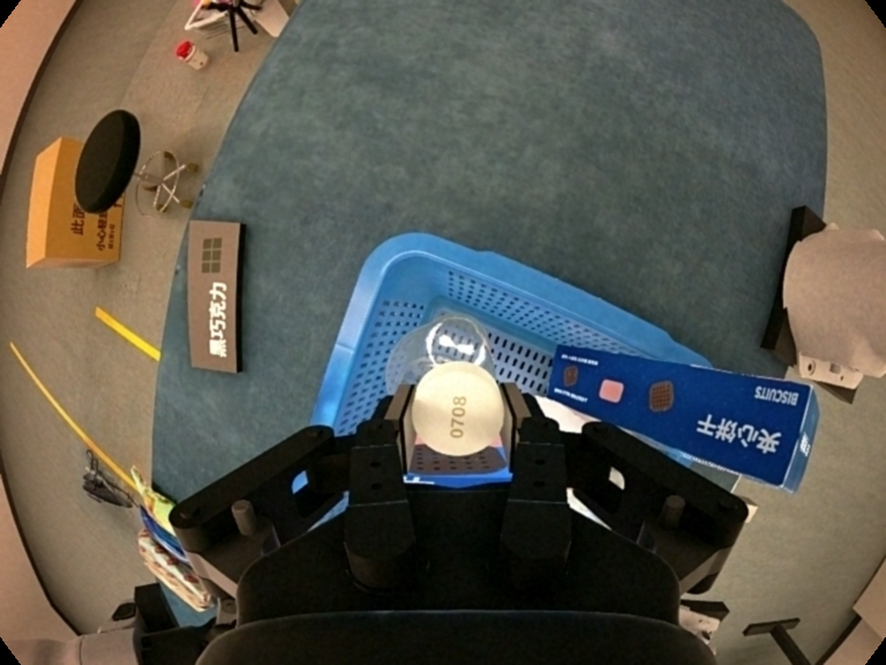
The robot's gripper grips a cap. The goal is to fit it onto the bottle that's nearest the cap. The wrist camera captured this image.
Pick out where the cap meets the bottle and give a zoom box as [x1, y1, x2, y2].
[370, 280, 590, 500]
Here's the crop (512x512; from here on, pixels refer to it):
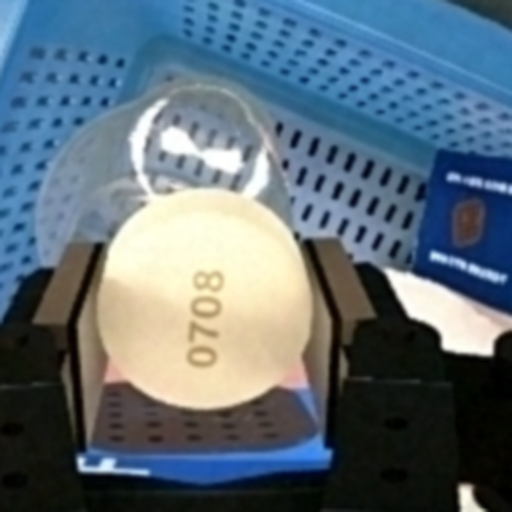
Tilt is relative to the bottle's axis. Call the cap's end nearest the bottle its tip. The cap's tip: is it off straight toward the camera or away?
Toward, by 5.7°.
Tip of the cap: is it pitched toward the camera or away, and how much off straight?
Toward, 5.7°
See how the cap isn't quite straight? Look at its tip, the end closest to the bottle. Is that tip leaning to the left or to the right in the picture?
Left
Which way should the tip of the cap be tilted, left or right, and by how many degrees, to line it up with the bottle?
Right, 6.6 degrees
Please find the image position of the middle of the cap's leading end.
(204, 279)
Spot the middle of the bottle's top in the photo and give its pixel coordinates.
(143, 270)
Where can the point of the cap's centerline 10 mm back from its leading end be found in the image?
(204, 303)
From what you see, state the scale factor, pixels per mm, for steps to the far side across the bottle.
5.1
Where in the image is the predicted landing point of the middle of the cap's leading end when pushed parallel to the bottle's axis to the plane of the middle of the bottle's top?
(206, 272)
